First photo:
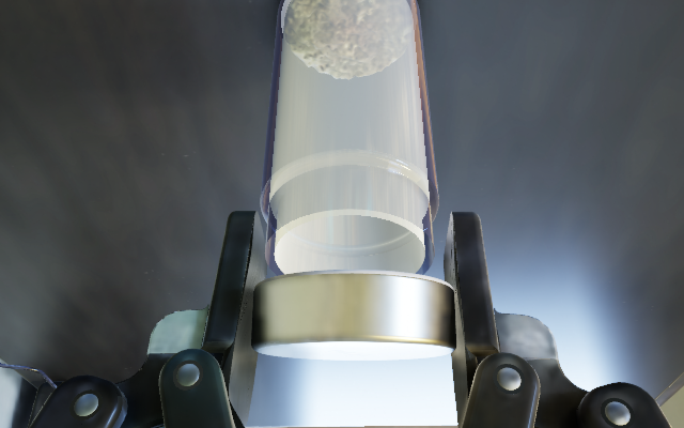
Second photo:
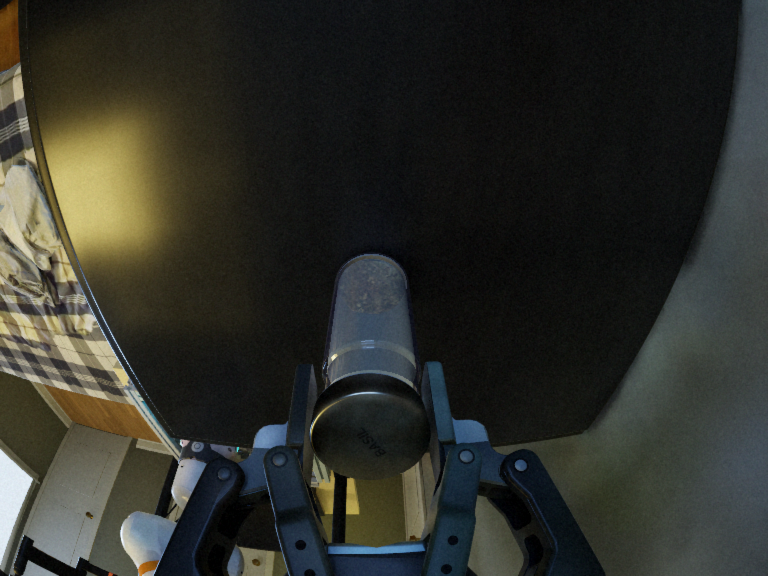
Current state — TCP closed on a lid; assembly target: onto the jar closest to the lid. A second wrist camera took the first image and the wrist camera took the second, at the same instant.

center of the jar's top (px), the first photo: [349, 215]
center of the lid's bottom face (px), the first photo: [353, 290]
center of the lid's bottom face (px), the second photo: [369, 419]
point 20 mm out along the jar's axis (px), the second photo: [371, 417]
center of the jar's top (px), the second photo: [371, 379]
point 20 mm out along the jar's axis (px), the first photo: [349, 288]
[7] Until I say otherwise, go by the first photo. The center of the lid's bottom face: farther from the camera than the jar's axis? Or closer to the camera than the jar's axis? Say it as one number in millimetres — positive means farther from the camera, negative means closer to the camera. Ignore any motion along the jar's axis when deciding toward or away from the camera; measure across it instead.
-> -0.3
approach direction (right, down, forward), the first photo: [0.00, -0.82, 0.57]
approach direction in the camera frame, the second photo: [-0.03, -0.57, 0.82]
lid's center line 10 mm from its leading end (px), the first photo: [353, 335]
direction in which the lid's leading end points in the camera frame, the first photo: [0.01, -0.95, 0.30]
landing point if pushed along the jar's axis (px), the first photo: [353, 214]
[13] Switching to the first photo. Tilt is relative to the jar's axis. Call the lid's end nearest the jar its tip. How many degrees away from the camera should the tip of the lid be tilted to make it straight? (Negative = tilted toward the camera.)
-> 17.4°
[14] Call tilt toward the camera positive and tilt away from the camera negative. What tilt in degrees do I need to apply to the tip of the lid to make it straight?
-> -17.4°
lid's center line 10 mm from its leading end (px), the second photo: [369, 435]
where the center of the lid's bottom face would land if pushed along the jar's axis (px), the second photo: [369, 379]
